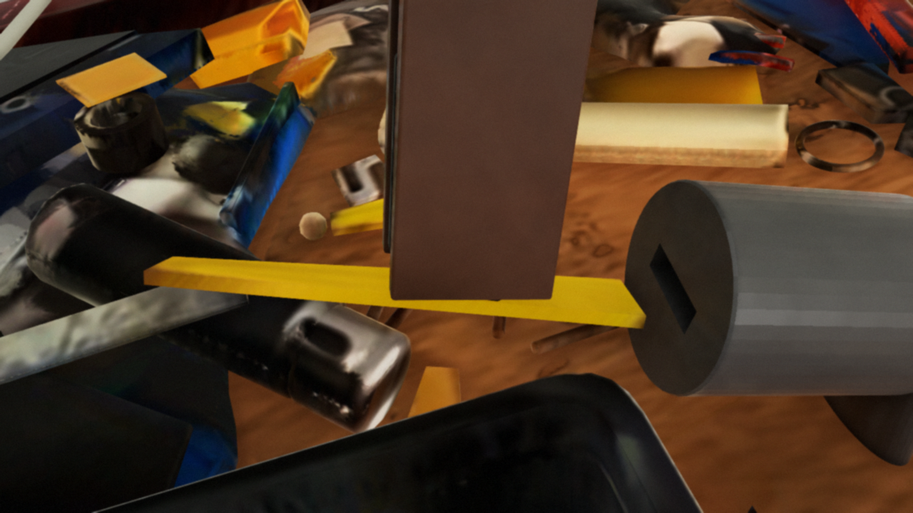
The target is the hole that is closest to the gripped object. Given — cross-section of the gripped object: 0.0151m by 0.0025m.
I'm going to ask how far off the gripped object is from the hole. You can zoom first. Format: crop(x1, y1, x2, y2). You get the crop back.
crop(540, 180, 760, 400)
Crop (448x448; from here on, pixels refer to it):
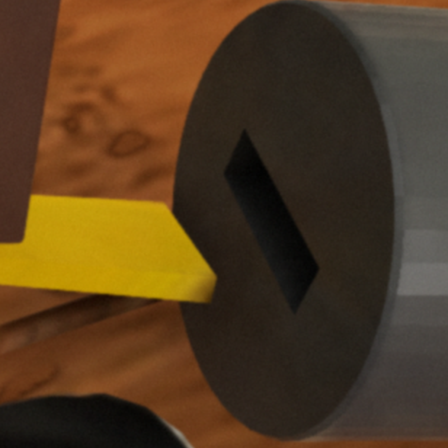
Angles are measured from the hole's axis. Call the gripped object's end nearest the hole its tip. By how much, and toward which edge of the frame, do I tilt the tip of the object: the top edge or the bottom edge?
2° toward the top edge
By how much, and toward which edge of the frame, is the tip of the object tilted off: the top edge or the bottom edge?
2° toward the bottom edge
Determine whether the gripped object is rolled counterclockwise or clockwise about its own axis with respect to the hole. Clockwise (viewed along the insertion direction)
counterclockwise
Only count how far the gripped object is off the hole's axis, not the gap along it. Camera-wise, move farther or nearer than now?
Nearer
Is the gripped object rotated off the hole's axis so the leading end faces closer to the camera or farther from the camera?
closer
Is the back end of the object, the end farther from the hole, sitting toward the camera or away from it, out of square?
Away from it
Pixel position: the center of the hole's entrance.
(268, 218)
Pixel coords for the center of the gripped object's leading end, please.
(186, 250)
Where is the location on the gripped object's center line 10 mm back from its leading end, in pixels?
(80, 242)
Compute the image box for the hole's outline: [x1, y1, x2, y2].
[223, 127, 319, 315]
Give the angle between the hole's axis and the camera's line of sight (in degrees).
61
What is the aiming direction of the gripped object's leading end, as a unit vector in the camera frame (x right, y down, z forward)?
[0.98, 0.08, 0.16]
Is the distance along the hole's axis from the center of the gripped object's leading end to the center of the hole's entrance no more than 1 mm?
no
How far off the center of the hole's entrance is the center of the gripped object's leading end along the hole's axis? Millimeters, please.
7.3 mm
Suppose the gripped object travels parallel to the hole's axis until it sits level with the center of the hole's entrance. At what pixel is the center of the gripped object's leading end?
(260, 252)
